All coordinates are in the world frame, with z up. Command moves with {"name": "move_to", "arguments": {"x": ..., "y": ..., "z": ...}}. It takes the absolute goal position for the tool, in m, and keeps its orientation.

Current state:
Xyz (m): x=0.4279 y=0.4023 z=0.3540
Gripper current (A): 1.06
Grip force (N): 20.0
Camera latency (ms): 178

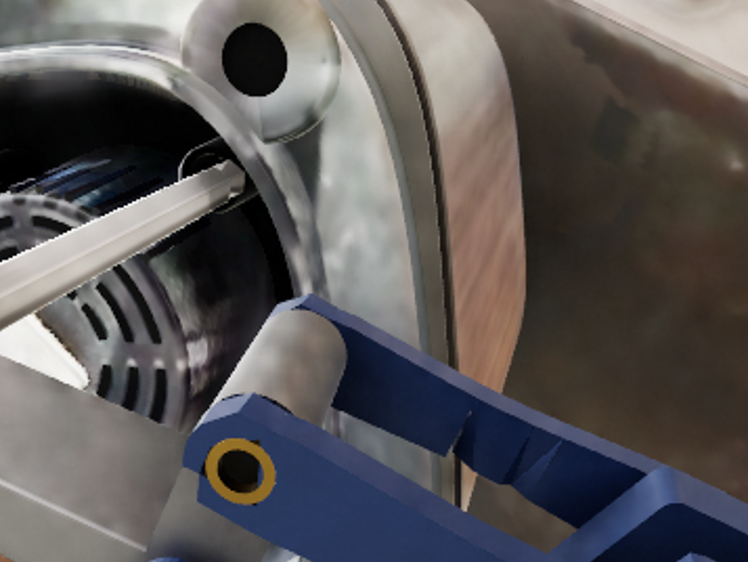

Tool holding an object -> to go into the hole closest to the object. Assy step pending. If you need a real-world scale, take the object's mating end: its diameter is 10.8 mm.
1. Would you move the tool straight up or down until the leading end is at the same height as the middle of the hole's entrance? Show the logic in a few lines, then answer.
Now at x=0.4279 y=0.4023 z=0.3540
Move by x=0.0000 y=0.0000 z=-0.0017
x: 0.4279 + 0.0000 = 0.4279
y: 0.4023 + 0.0000 = 0.4023
z: 0.3540 - 0.0017 = 0.3523
Answer: {"name": "move_to", "arguments": {"x": 0.4279, "y": 0.4023, "z": 0.3523}}
